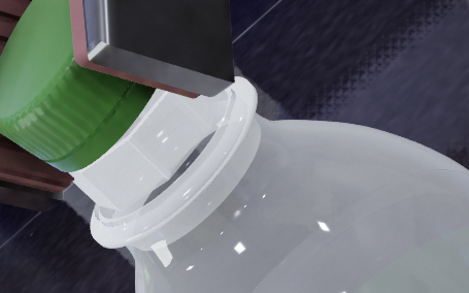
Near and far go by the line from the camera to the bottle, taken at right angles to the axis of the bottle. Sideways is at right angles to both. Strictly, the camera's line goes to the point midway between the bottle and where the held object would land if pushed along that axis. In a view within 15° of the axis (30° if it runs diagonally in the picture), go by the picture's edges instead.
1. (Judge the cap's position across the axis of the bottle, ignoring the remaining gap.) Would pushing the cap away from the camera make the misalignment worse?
No
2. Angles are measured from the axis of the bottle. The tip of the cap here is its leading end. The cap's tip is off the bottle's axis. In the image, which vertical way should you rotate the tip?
Down
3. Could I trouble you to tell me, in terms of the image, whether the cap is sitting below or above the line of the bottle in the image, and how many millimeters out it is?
Above, 2.7 mm
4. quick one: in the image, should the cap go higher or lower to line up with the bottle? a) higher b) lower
b
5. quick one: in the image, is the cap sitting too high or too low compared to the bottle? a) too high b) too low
a
